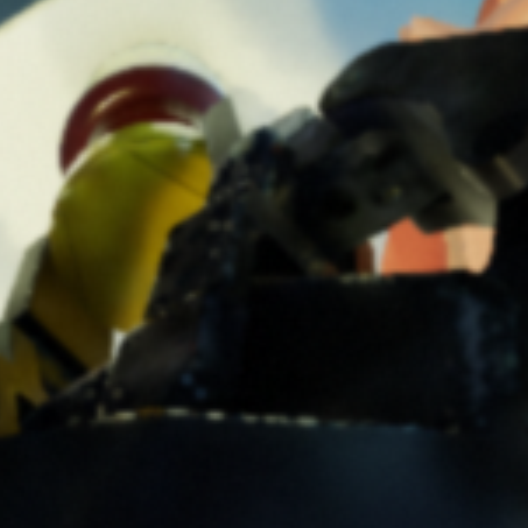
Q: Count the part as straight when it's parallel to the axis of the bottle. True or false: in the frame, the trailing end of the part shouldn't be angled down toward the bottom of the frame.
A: True
